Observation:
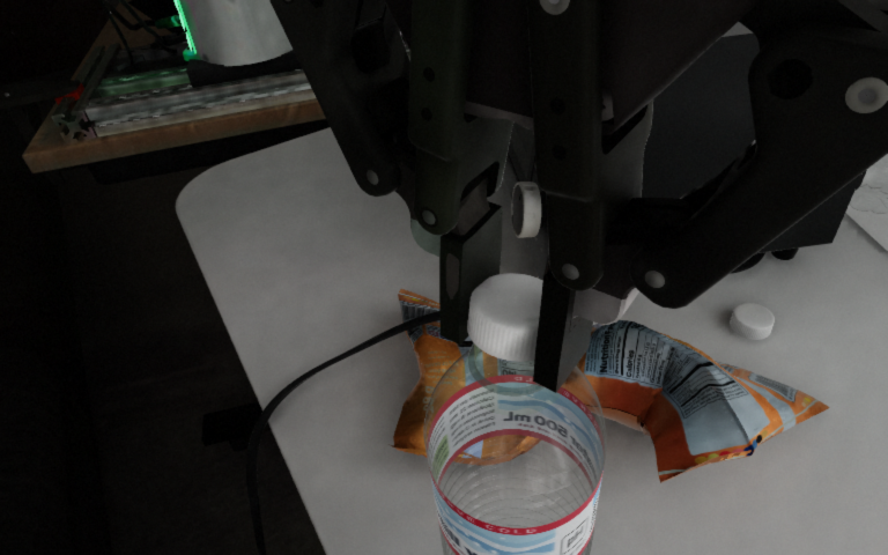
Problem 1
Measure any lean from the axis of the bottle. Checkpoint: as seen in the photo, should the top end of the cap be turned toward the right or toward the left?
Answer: left
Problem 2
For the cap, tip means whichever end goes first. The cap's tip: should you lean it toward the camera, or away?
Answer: away
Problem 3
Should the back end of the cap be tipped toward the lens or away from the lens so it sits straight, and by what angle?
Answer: Toward the lens, 6°
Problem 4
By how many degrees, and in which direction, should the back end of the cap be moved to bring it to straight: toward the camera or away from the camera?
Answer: 6°, toward the camera
